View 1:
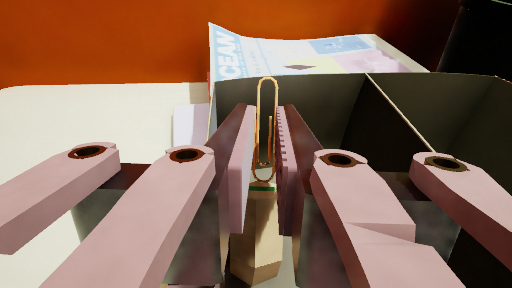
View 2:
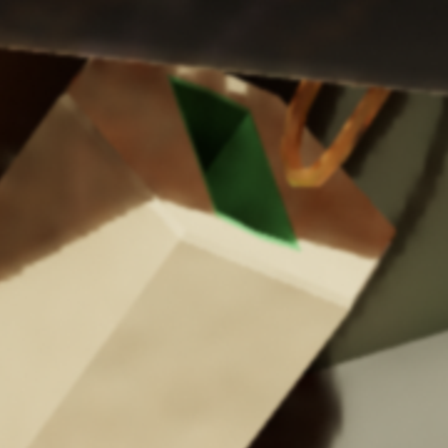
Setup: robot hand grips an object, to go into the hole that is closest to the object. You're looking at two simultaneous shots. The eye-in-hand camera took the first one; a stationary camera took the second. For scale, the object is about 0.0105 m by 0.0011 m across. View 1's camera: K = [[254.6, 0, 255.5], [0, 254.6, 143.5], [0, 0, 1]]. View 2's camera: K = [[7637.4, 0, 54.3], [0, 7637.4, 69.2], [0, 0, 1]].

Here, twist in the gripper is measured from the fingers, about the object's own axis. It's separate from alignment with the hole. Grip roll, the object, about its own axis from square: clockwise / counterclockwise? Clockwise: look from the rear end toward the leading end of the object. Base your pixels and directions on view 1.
clockwise

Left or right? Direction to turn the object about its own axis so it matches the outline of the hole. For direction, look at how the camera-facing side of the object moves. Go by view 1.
right

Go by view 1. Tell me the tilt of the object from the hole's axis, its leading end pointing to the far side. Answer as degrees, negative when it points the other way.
3
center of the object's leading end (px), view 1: x=263, y=182
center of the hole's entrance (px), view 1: x=257, y=188
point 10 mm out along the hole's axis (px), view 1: x=258, y=166
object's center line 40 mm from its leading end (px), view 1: x=265, y=93
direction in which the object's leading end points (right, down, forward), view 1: [-0.02, 0.98, 0.19]
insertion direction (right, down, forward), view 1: [-0.01, 0.99, 0.13]
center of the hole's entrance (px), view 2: x=233, y=162
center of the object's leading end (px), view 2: x=288, y=171
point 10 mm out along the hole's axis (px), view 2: x=317, y=47
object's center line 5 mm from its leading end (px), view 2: x=326, y=113
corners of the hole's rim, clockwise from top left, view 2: x=170, y=76, x=247, y=109, x=297, y=249, x=218, y=216
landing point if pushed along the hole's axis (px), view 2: x=270, y=195
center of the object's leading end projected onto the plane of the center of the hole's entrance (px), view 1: x=263, y=187
